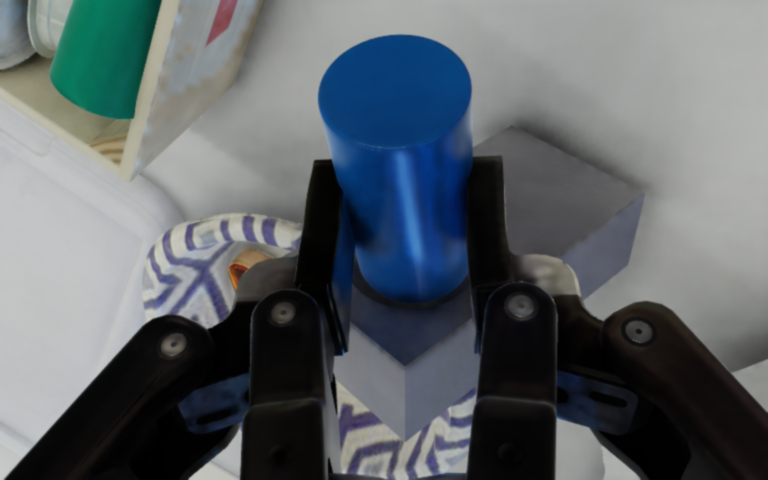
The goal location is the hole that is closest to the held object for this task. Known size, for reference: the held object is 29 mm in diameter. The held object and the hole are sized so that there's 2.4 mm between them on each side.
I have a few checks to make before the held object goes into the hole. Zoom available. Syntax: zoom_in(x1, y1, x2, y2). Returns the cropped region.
zoom_in(190, 0, 640, 450)
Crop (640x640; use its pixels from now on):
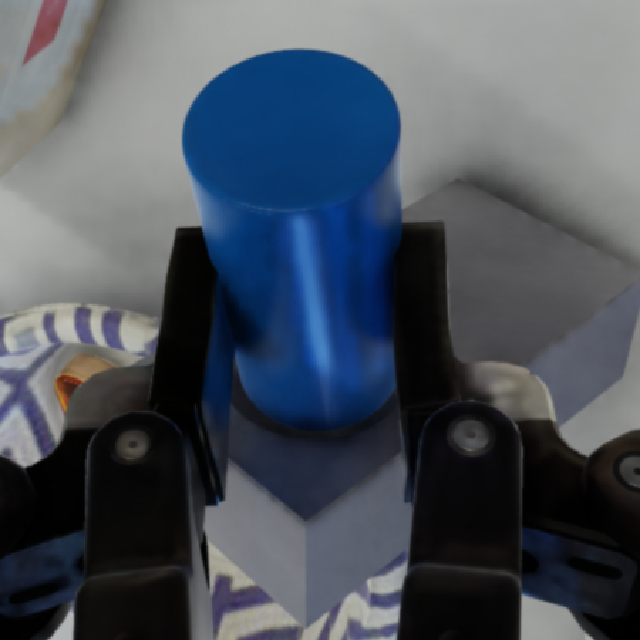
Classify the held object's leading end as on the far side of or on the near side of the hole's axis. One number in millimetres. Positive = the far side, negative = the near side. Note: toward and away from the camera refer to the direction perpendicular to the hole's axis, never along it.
-3.2
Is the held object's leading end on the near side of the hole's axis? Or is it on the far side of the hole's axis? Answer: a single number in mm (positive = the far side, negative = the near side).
-3.2
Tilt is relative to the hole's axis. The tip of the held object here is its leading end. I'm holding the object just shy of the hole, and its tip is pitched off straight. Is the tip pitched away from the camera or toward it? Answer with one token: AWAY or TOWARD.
AWAY
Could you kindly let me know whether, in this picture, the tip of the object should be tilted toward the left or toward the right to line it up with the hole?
The tip should be tilted toward the left.
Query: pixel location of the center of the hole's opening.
(314, 372)
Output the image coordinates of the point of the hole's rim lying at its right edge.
(407, 373)
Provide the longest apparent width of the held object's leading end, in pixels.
165
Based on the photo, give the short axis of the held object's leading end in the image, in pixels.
140
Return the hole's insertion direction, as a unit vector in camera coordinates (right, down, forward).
[0.02, 0.76, 0.65]
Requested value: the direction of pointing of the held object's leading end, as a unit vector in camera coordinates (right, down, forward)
[0.10, 0.53, 0.84]
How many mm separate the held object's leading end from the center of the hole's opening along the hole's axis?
5.9 mm
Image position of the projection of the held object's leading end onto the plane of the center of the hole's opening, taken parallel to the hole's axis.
(320, 384)
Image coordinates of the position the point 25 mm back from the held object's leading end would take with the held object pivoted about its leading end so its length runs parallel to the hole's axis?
(321, 244)
